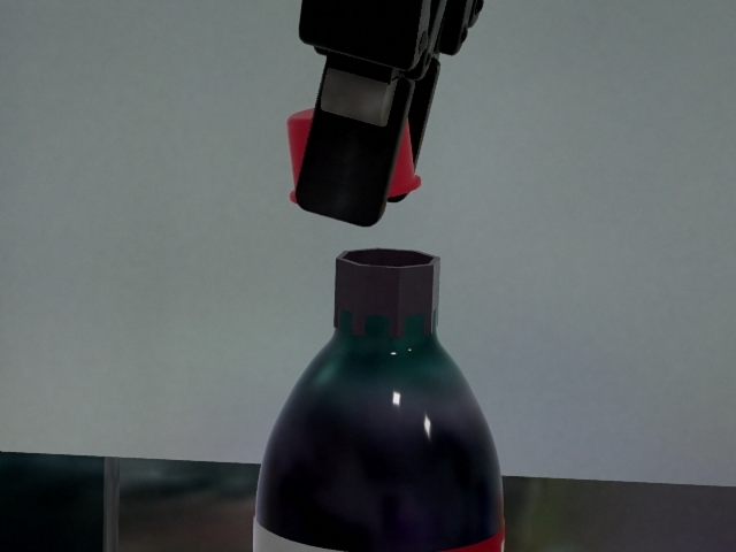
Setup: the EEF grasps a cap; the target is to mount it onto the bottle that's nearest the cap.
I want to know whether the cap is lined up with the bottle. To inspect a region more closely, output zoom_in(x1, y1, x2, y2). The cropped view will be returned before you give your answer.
zoom_in(160, 90, 480, 410)
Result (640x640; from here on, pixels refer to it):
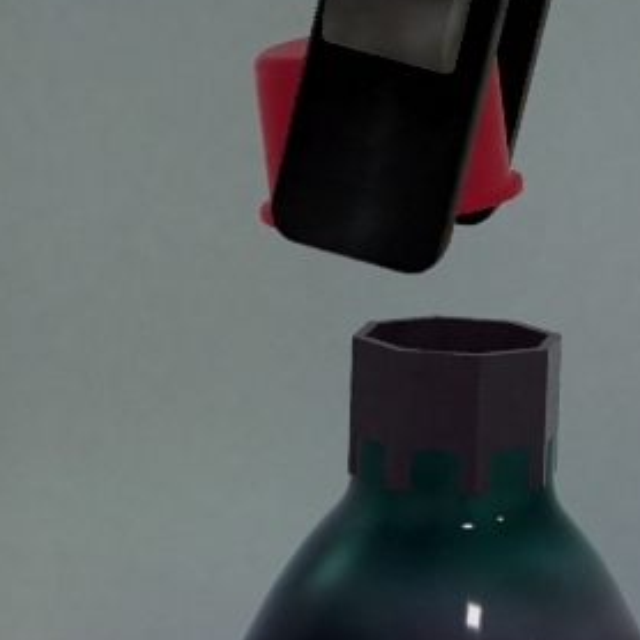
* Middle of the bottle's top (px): (457, 334)
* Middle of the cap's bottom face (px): (392, 205)
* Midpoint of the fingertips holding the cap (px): (384, 231)
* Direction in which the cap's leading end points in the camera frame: [0.12, 0.98, 0.19]
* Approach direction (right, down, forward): [-0.04, 0.98, 0.21]
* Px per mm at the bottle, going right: 8.2
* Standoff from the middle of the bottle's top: 13.7 mm
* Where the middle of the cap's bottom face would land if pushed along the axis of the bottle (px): (388, 313)
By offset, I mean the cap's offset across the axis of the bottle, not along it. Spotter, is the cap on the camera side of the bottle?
No
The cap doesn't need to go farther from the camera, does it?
No, it doesn't.
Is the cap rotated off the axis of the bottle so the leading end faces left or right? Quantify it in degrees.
9° right
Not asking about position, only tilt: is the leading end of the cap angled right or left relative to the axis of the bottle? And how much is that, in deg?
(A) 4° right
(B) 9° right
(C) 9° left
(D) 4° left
B
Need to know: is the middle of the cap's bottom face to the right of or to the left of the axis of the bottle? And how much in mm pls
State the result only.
8.6 mm left
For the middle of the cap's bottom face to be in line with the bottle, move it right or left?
Right
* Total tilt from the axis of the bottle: 9°
